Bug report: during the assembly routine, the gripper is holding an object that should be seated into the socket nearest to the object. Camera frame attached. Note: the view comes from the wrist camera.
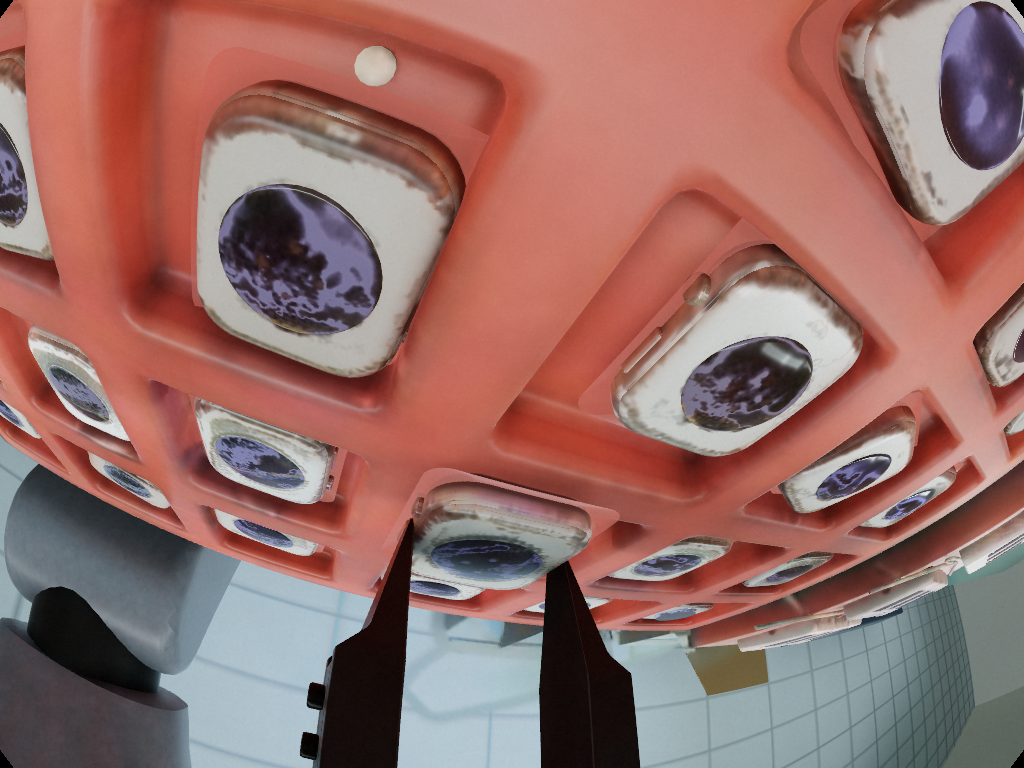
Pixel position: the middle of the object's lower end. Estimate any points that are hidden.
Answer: [488, 525]
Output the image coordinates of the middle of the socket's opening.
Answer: [513, 545]
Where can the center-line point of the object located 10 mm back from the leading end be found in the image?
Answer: [486, 562]
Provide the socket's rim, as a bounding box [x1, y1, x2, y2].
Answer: [396, 482, 656, 580]
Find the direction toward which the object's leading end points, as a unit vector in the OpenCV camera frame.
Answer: [0.02, -0.71, 0.71]
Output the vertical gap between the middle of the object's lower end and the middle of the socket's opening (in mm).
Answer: 2 mm
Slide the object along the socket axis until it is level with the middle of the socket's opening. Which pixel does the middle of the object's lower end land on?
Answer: [489, 516]
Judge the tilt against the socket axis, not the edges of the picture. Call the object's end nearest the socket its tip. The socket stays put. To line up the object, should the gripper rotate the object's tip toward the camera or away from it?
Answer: Rotate the tip 4° toward the camera.
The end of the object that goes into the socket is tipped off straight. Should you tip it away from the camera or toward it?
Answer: toward
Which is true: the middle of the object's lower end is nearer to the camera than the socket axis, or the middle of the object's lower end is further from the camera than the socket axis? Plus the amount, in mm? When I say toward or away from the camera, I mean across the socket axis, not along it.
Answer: nearer, 21 mm
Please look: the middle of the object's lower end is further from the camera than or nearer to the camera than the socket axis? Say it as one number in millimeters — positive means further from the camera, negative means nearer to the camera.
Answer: -21
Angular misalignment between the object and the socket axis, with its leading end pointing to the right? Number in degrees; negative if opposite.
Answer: -1
